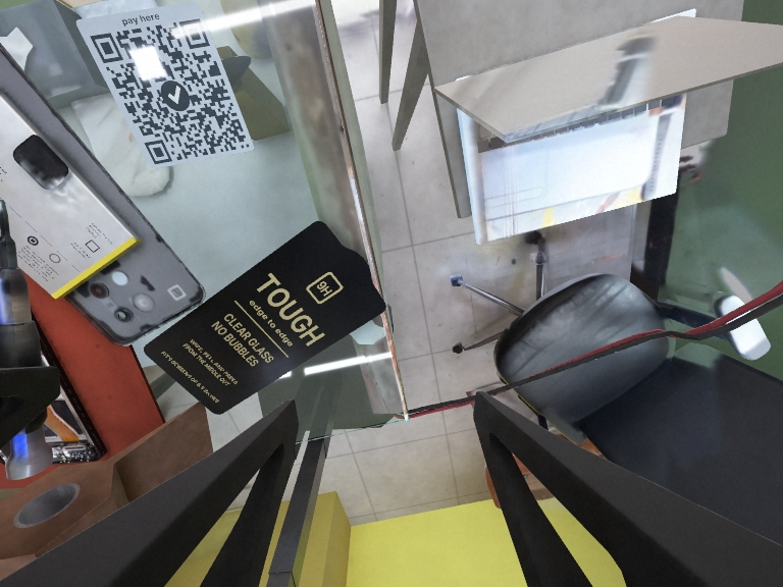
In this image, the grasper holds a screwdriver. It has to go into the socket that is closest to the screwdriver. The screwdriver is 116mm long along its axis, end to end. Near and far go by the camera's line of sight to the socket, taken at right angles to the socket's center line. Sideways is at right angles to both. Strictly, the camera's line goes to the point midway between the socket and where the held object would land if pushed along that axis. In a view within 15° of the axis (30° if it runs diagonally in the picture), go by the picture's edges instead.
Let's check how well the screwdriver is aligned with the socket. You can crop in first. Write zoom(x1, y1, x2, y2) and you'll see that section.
zoom(0, 380, 180, 560)
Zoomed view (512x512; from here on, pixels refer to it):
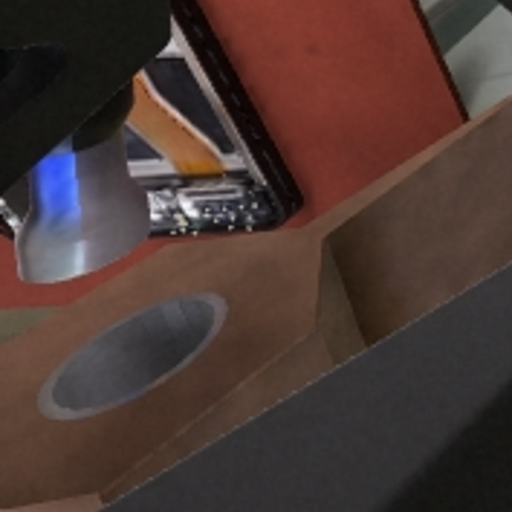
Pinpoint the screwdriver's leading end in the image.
(88, 252)
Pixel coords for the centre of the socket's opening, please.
(138, 351)
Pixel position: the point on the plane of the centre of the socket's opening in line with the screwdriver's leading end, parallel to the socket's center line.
(135, 342)
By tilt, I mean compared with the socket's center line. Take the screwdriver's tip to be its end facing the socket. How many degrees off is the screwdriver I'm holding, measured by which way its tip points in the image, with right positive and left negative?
-10°
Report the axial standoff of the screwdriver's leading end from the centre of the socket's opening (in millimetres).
21.1 mm
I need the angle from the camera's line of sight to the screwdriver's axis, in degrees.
59 degrees
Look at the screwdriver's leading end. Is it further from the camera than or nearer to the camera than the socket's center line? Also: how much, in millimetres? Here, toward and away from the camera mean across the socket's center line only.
Further, 2.3 mm
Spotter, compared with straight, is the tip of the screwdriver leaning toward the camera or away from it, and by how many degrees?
Toward the camera, 4°
